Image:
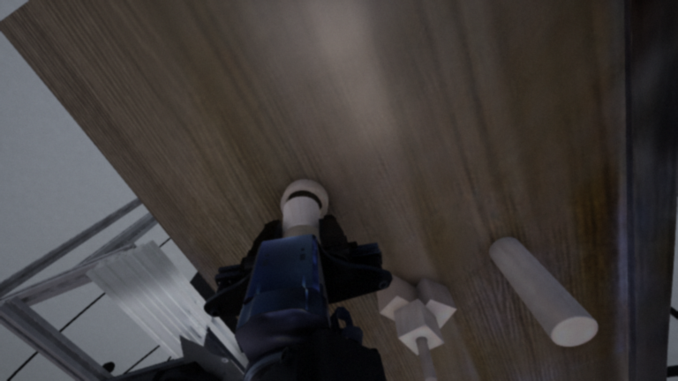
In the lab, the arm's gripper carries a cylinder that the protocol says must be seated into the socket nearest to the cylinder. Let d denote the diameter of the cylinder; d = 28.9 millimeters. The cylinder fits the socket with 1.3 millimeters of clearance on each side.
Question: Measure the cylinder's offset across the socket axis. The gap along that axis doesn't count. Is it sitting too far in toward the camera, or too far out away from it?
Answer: Too far in toward the camera

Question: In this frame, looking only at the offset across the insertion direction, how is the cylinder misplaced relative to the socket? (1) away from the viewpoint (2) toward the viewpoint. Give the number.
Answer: 2

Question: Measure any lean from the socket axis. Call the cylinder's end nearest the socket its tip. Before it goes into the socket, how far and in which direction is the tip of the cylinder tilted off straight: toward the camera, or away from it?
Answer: 11° toward the camera

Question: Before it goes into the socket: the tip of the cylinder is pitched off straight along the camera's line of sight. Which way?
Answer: Toward the lens

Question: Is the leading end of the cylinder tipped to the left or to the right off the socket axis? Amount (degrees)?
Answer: left, 13°

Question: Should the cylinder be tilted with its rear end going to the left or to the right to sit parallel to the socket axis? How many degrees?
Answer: left, 13°

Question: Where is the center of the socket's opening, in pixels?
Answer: (303, 207)

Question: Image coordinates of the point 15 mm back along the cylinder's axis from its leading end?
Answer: (301, 223)

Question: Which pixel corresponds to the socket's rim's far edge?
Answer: (298, 222)

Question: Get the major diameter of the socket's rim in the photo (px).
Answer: 37 px

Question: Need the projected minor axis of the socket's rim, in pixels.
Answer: 32 px

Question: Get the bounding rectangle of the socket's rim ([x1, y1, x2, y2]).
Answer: [285, 190, 322, 223]

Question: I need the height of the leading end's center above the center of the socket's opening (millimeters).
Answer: 13.4 mm

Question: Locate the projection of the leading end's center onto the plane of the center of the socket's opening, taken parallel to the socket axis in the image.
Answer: (304, 202)
